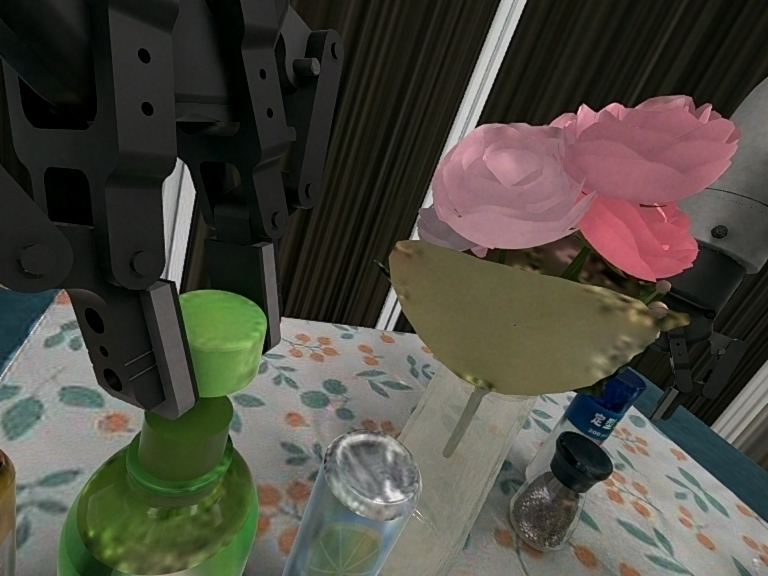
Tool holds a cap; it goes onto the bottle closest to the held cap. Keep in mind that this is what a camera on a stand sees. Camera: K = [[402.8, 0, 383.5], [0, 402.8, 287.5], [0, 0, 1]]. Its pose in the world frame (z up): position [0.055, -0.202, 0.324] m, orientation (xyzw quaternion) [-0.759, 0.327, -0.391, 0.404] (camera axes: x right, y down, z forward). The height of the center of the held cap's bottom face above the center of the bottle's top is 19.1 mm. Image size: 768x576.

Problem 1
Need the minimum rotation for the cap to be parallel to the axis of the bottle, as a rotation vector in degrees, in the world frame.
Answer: [-2, 5, 0]
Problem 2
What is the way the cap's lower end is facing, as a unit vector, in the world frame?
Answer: [0.09, 0.03, -1.00]
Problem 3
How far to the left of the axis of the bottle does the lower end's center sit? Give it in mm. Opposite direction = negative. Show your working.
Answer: Lower end at (209, 362), bottle at (191, 409)
Gap along the axis ≈ 19.1 mm
Pushed straight on, it lands at (199, 409)
Its miss has a component of 8.5 px to the right
Scale that way ≈ 3.36 px/mm
Offset = 8.5 / 3.36 = 2.5 mm
Answer: -2.5
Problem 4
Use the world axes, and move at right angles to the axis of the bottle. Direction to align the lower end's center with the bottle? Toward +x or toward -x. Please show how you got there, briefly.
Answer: Move to the right ≈ -2.5 mm, along [0.72, -0.70, 0.00]
Move away from the viewer ≈ -0.4 mm, along [0.70, 0.72, 0.00]
x: -2.5 × 0.72 + -0.4 × 0.7 = -2.1 mm
Answer: -x
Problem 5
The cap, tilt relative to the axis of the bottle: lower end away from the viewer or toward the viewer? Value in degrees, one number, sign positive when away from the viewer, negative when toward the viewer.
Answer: 5
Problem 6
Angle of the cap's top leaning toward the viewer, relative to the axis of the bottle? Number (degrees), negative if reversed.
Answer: 5
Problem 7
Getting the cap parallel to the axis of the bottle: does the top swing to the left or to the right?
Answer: Right
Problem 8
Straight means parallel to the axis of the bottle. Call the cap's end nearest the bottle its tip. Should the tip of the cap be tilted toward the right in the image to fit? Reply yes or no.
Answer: no
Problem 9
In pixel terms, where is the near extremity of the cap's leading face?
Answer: (203, 398)
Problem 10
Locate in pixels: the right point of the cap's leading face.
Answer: (258, 366)
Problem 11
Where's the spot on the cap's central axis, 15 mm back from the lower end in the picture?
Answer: (215, 323)
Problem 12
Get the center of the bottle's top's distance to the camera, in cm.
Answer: 14.9 cm
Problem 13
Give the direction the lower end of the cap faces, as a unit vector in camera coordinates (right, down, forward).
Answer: [-0.31, 0.84, 0.46]
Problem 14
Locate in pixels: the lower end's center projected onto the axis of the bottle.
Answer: (200, 362)
